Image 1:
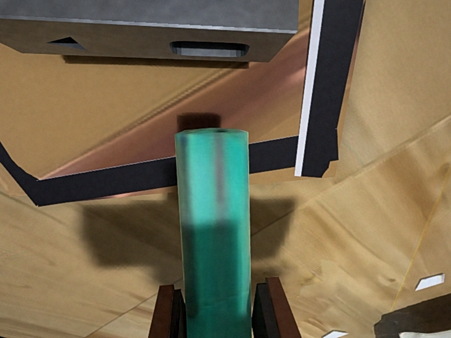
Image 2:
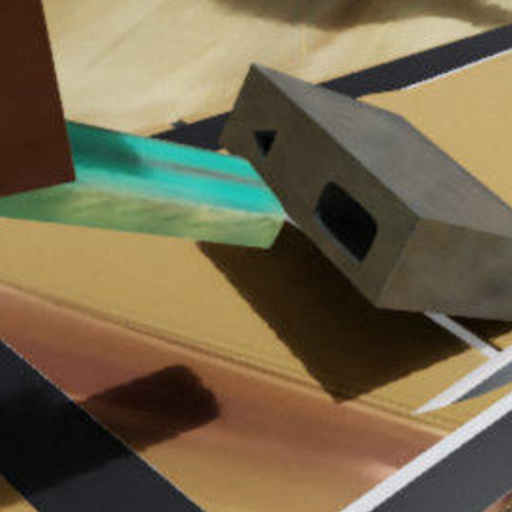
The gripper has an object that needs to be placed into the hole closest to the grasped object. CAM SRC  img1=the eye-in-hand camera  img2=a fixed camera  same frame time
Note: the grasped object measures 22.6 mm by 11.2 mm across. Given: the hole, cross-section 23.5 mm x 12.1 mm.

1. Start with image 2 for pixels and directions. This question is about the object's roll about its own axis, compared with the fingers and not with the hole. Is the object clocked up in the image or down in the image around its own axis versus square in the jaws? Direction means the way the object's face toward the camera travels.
Down
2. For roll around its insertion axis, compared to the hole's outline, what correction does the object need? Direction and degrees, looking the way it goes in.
Counterclockwise 7°
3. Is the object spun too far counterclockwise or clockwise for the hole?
Clockwise
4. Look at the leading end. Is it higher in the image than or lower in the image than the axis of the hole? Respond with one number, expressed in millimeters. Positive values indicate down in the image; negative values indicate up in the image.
0
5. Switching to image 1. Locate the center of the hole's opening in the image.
(209, 49)
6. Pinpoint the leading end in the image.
(210, 127)
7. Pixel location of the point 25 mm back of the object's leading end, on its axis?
(214, 205)
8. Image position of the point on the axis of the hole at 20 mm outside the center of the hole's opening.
(210, 116)
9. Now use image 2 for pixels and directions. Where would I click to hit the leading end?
(259, 203)
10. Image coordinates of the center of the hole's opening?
(344, 221)
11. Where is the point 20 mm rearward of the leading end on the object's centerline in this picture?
(171, 188)
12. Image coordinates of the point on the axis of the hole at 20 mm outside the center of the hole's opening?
(272, 206)
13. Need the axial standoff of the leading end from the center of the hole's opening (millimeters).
23
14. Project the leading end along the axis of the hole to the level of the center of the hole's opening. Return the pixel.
(345, 220)
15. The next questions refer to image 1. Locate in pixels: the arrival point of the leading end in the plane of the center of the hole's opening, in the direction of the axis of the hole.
(210, 49)
